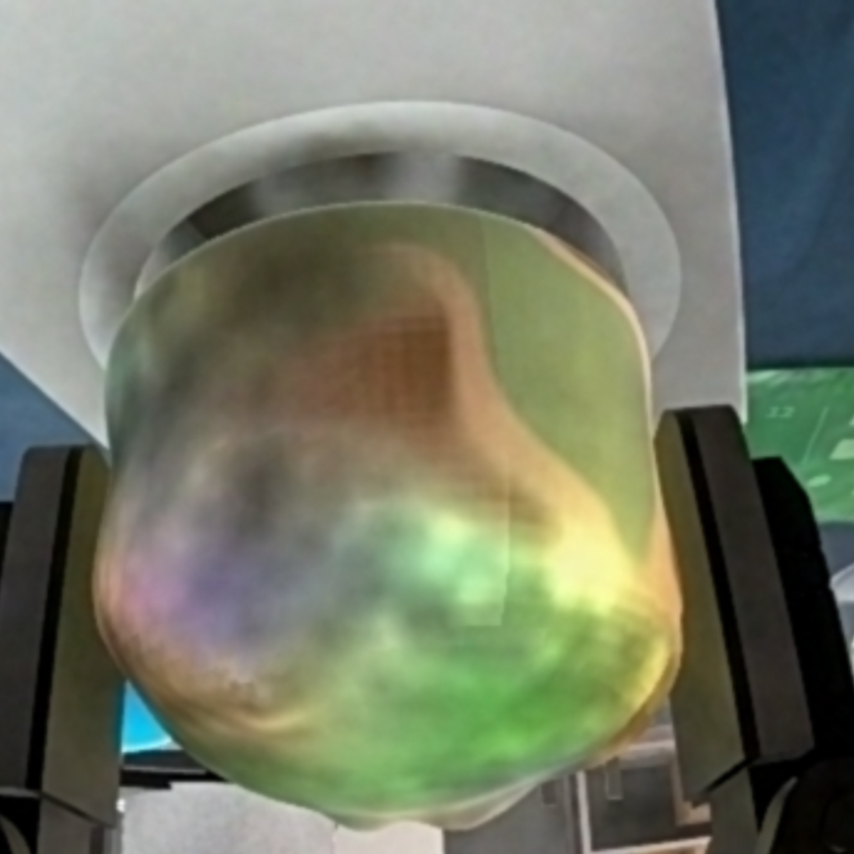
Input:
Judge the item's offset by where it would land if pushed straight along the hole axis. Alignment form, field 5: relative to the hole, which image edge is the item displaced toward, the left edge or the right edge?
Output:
Left edge
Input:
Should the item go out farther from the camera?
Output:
Yes
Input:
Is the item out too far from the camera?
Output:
No
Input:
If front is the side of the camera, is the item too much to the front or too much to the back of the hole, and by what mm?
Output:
Too much to the front, 4.5 mm.
